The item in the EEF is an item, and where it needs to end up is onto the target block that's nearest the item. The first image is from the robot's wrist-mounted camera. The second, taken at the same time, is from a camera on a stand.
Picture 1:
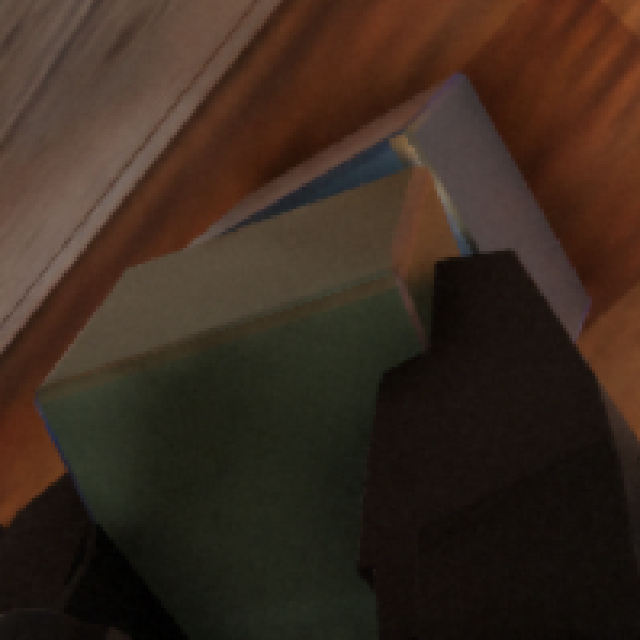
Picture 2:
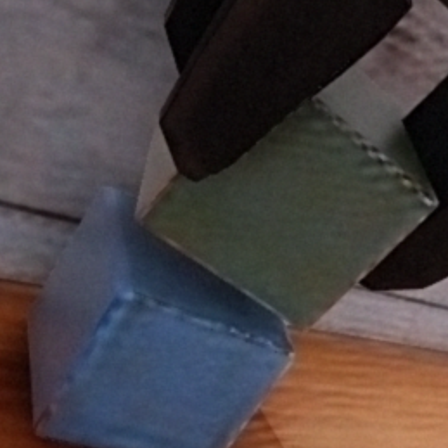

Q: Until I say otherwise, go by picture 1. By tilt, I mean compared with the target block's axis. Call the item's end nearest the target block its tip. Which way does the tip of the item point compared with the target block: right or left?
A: Left

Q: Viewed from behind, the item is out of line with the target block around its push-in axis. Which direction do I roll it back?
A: Counterclockwise

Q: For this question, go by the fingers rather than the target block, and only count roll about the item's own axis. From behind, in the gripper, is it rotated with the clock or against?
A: with
